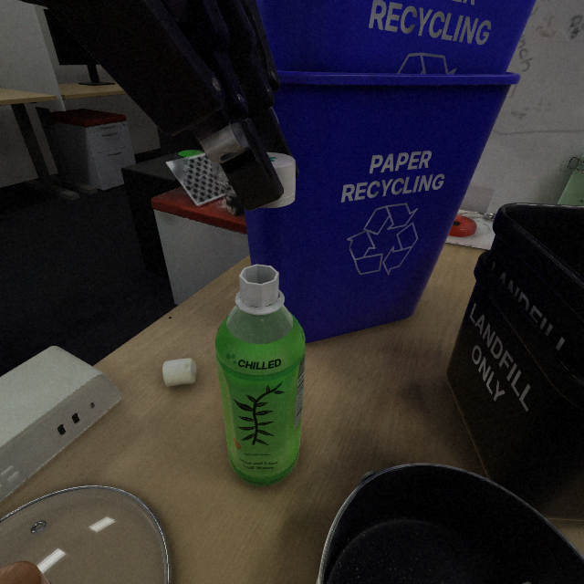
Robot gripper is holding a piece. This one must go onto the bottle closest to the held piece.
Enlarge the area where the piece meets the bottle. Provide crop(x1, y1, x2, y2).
crop(210, 150, 360, 300)
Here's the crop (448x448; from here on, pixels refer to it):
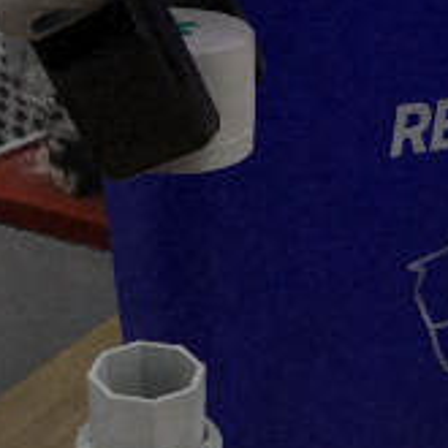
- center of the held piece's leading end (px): (171, 144)
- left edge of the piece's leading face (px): (89, 144)
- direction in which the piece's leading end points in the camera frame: [-0.02, 0.82, 0.57]
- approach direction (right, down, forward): [-0.03, 0.82, 0.57]
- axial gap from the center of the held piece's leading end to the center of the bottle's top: 49 mm
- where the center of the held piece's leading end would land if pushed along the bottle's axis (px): (173, 372)
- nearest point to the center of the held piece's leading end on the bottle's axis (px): (140, 143)
